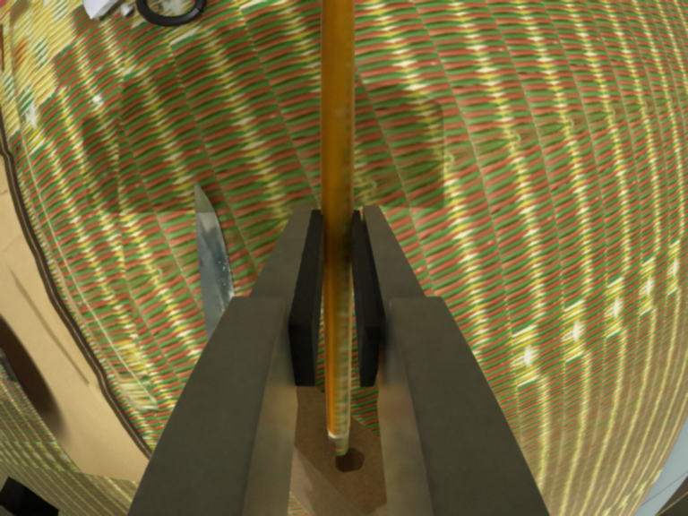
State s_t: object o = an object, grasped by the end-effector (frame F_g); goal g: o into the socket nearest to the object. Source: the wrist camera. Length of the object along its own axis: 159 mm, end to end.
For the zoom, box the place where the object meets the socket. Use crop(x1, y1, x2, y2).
crop(280, 380, 380, 480)
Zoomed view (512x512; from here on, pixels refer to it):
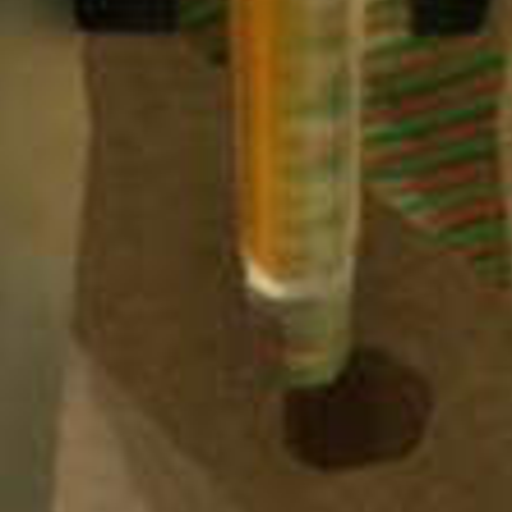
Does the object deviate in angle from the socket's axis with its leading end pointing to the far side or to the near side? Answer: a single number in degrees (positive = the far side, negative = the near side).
4
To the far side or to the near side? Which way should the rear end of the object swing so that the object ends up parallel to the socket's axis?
far side
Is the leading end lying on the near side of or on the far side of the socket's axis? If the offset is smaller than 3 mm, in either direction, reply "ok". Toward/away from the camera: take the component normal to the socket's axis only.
ok
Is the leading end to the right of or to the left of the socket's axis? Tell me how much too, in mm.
left, 3.4 mm
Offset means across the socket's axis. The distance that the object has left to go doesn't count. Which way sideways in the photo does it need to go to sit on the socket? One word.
right
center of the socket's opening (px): (347, 407)
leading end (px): (300, 359)
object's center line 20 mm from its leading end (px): (299, 183)
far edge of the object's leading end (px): (301, 324)
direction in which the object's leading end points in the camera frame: [0.00, 0.94, 0.34]
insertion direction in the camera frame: [0.00, 0.96, 0.27]
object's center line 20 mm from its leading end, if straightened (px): (296, 169)
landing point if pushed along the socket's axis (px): (302, 410)
